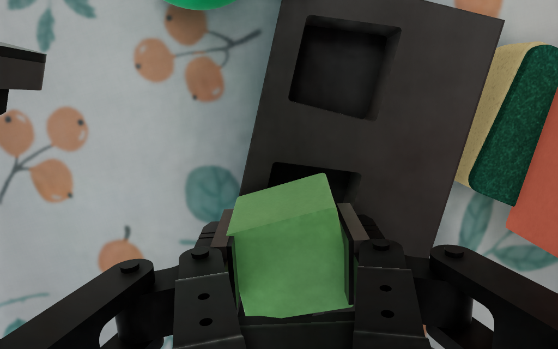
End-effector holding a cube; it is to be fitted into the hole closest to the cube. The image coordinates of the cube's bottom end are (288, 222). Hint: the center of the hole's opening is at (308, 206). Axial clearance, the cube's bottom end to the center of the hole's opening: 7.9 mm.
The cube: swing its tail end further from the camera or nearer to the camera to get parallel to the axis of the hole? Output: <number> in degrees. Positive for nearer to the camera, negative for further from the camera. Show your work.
Leading end at (288, 222)
30 mm back along its center line: (290, 255)
If it were straight, that would be at (289, 249)
The difference has a component of 6.7 px further from the camera
At about 2.73 px/mm, that's 6.7 / 2.73 = 2.5 mm
Its tail end leans asin(2.5 / 30) = 5° that way, so its leading end points nearer to the camera
Answer: 5

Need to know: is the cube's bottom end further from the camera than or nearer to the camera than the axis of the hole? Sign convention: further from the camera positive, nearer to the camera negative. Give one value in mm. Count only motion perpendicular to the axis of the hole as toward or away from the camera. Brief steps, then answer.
Leading end at (288, 222), hole at (308, 206)
Gap along the axis ≈ 7.9 mm
Pushed straight in, it lands at (287, 217)
Its miss has a component of 8.1 px further from the camera
Scale that way ≈ 2.21 px/mm
Offset = 8.1 / 2.21 = 3.7 mm
Answer: 3.7

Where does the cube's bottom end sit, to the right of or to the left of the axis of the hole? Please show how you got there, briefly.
Leading end at (288, 222), hole at (308, 206)
Gap along the axis ≈ 7.9 mm
Pushed straight in, it lands at (287, 217)
Its miss has a component of 21.4 px to the left
Scale that way ≈ 2.29 px/mm
Offset = 21.4 / 2.29 = 9.3 mm
Answer: Left

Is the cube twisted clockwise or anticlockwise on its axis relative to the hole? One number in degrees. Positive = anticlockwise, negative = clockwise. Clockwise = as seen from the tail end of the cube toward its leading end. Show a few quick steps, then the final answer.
Across its leading end, its midline runs from (244, 230) to (332, 214)
Matched to the hole, that would run from (244, 213) to (331, 232)
So it's rolled about 24° anticlockwise
Answer: 24

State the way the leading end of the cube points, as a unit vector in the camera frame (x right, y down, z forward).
[-0.01, -0.26, 0.96]

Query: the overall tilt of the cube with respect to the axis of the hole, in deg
5
